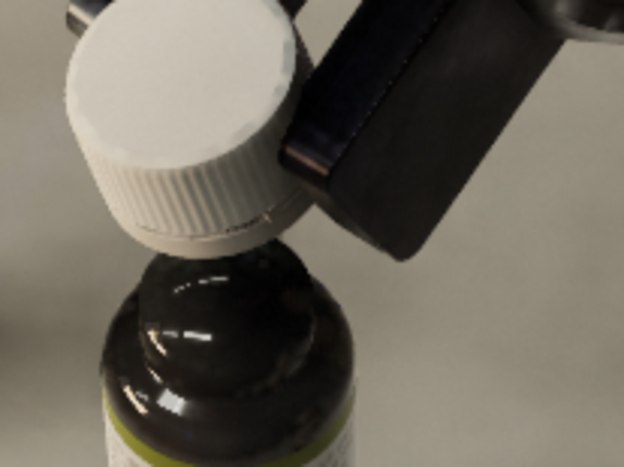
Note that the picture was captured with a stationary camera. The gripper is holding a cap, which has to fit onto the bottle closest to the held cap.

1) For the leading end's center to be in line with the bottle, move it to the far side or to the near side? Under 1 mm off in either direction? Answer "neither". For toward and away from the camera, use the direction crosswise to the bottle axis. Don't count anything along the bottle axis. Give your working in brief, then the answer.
Leading end at (219, 156), bottle at (225, 295)
Gap along the axis ≈ 20.9 mm
Pushed straight on, it lands at (226, 299)
Its miss has a component of 3.8 px to the near side
Scale that way ≈ 8.78 px/mm
Offset = 3.8 / 8.78 = 0.4 mm
Final answer: neither

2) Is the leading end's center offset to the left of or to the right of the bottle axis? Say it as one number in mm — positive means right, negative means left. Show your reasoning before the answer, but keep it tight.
Leading end at (219, 156), bottle at (225, 295)
Gap along the axis ≈ 20.9 mm
Pushed straight on, it lands at (226, 299)
Its miss has a component of 0.4 px right
Scale that way ≈ 10.97 px/mm
Offset = 0.4 / 10.97 = 0.0 mm
Final answer: 0.0

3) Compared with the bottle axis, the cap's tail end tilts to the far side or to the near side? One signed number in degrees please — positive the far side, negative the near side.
-4
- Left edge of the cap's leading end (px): (102, 177)
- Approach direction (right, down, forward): [0.05, 0.56, 0.82]
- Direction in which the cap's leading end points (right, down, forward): [0.27, 0.49, 0.83]
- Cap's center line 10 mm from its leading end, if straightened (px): (216, 83)
